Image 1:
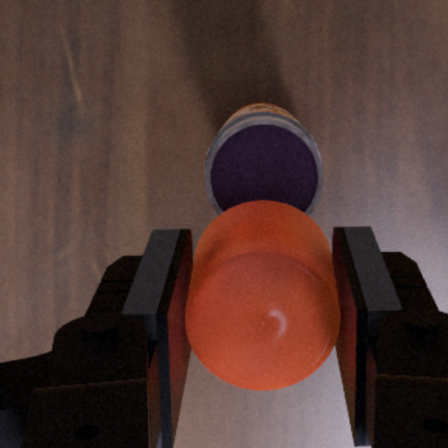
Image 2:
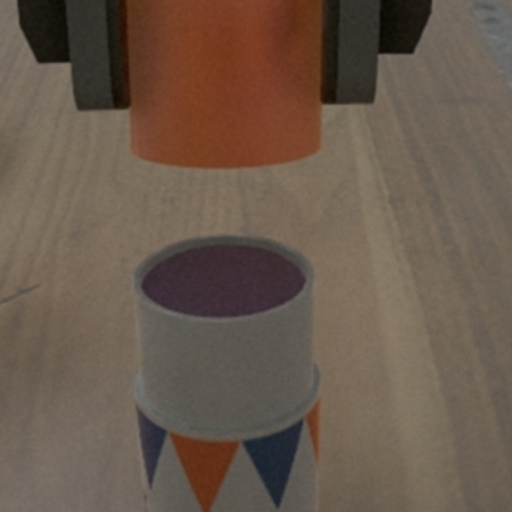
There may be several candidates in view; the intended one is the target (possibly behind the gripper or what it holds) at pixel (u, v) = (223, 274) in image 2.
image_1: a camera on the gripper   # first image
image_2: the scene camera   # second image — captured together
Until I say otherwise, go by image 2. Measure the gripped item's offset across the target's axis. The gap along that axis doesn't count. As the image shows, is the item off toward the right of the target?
Yes

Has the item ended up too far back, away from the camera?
Yes

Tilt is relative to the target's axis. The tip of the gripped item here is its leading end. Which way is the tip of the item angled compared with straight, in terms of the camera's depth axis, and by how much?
Toward the camera, 9.9°
